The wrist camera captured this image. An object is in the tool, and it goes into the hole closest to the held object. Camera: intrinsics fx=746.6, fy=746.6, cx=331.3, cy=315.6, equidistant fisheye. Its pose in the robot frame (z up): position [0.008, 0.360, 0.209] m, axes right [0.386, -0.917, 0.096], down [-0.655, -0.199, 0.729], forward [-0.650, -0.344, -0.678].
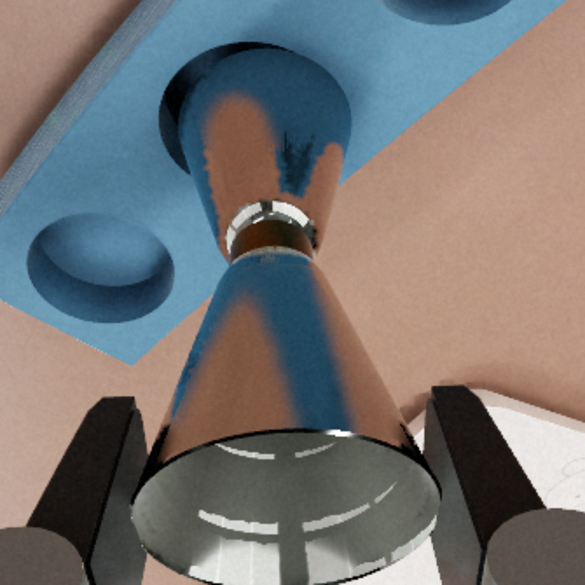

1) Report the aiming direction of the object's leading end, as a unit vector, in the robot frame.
[-0.05, -0.03, -1.00]

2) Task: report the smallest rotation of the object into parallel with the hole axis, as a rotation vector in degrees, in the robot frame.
[1, -3, 0]

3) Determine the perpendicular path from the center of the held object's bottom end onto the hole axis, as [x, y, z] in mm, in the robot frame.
[-1.8, 4.2, 0.0]

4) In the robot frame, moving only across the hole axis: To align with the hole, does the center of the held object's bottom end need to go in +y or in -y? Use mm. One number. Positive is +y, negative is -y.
4.2

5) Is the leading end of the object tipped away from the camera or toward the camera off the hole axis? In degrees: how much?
away, 3°

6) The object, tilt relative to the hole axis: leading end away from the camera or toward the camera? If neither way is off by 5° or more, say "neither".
neither

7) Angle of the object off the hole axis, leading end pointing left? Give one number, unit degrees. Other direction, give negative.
0

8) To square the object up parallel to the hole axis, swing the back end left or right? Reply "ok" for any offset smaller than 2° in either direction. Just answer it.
ok

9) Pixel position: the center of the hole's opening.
[247, 121]

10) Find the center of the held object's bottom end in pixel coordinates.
[265, 127]

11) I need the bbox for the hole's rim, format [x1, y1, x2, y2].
[158, 42, 337, 192]

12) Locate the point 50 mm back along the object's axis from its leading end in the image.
[270, 243]

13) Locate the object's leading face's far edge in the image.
[267, 198]

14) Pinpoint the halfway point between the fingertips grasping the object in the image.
[285, 443]

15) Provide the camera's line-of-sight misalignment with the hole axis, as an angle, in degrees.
32°

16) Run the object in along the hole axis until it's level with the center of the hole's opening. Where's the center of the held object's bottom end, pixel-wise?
[264, 120]
